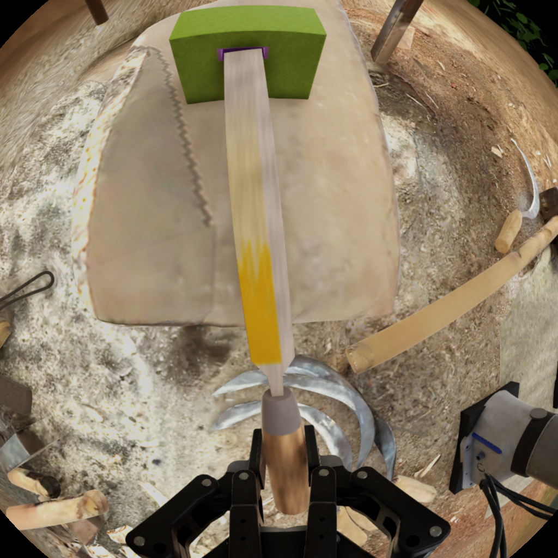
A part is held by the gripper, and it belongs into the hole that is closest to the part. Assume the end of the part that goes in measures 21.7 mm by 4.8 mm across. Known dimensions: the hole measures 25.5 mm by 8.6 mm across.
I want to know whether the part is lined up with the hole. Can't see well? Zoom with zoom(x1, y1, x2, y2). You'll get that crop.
zoom(160, 10, 310, 160)
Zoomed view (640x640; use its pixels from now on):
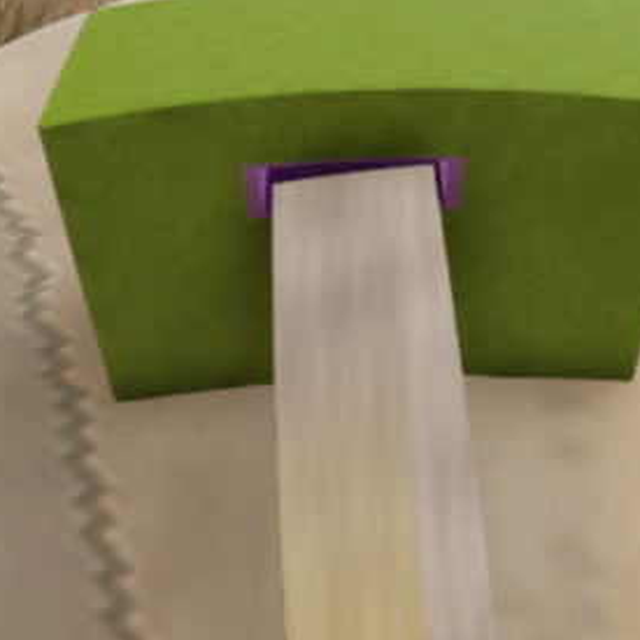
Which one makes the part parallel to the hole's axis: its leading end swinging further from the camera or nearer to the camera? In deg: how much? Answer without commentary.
13° further
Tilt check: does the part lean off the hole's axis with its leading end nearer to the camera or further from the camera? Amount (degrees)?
13° nearer
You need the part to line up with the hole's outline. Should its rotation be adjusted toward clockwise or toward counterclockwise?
It should be adjusted toward clockwise.
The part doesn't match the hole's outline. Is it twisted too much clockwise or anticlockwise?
anticlockwise
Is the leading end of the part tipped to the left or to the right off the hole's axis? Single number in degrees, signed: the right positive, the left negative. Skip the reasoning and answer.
-2
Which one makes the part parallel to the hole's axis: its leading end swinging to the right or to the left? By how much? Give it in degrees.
2° right
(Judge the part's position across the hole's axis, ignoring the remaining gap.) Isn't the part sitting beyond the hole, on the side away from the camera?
No
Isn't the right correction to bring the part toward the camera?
No
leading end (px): (353, 182)
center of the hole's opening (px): (353, 185)
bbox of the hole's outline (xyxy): [258, 160, 448, 214]
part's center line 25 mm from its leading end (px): (363, 313)
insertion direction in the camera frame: [-0.08, -0.99, 0.10]
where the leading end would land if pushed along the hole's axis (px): (354, 163)
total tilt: 14°
